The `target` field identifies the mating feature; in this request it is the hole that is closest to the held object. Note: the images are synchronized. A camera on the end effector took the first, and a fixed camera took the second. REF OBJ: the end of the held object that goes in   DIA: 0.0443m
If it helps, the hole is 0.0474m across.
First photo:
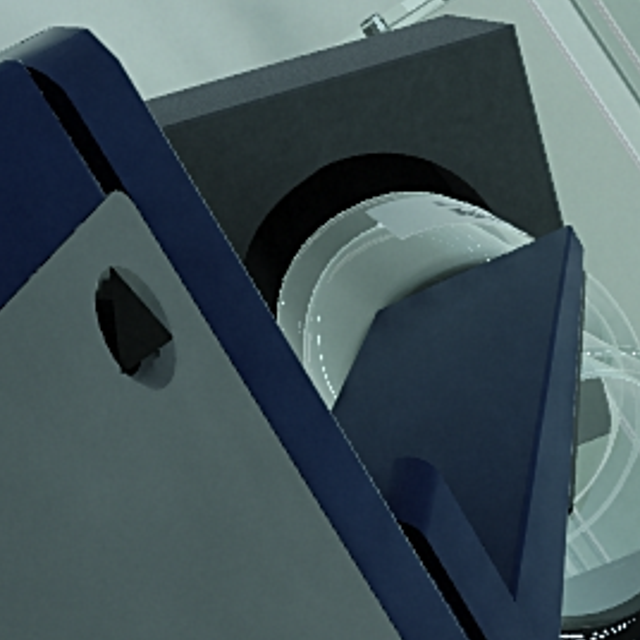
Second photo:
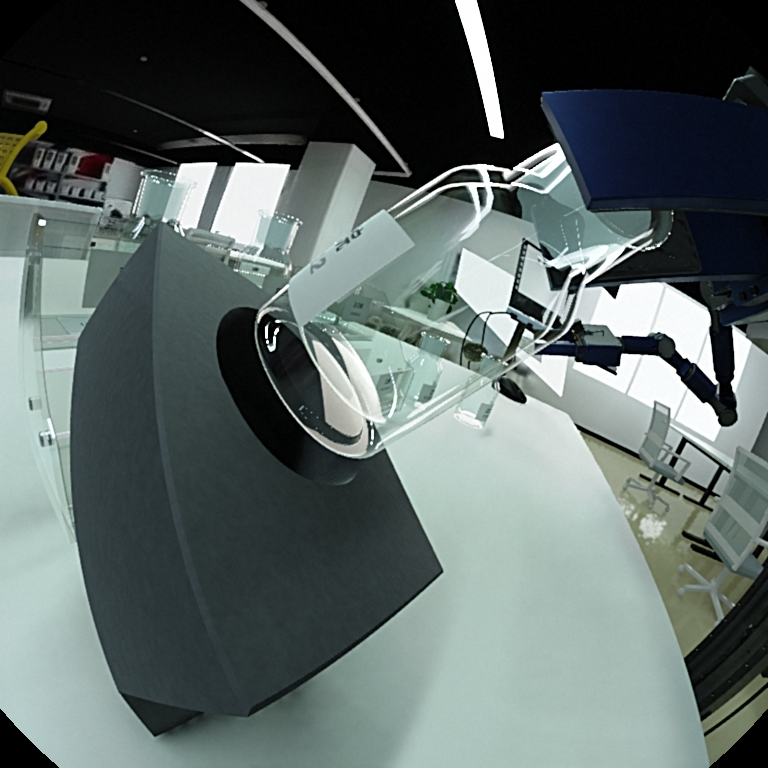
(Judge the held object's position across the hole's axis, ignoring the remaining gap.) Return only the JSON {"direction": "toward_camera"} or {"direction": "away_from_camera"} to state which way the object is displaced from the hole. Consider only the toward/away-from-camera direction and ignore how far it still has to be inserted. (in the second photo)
{"direction": "away_from_camera"}
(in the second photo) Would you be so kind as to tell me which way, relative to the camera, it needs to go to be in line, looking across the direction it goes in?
Toward the camera
